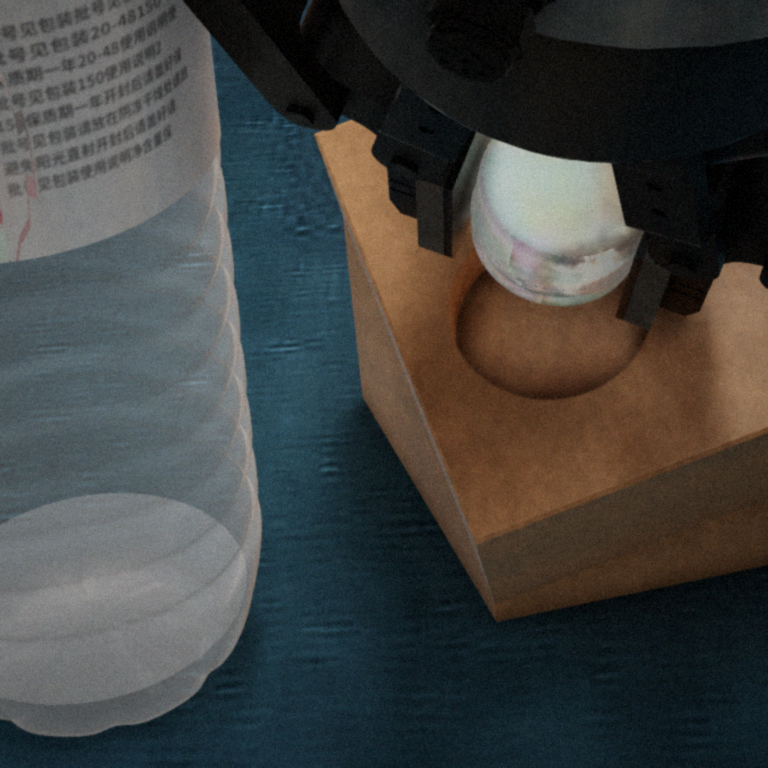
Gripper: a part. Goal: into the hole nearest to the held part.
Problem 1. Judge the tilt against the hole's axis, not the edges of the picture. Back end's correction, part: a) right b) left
b
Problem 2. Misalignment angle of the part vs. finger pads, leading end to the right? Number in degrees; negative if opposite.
-1
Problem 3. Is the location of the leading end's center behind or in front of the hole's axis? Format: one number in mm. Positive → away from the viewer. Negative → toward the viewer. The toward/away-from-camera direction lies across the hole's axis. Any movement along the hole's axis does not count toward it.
+8.2
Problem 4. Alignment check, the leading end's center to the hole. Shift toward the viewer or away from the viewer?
toward
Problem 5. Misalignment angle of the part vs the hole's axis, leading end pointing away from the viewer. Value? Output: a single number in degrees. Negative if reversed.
+3
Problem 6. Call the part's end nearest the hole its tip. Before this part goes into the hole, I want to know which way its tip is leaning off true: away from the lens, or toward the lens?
Away from the lens
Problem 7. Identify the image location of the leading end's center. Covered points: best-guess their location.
(555, 228)
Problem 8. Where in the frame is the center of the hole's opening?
(549, 304)
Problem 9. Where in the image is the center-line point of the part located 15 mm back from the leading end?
(565, 189)
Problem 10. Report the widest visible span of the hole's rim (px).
204 px
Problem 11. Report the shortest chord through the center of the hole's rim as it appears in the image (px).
184 px
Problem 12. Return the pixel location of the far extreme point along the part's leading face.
(543, 151)
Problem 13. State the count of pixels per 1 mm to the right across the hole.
5.4
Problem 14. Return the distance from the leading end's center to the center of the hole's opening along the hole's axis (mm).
13.8 mm
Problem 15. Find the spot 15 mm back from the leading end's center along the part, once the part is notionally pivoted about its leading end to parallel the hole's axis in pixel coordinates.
(549, 188)
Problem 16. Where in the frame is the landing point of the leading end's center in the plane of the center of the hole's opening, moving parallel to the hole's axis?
(561, 262)
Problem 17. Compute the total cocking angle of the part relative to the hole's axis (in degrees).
11°
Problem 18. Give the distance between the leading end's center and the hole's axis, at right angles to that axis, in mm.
8.9 mm
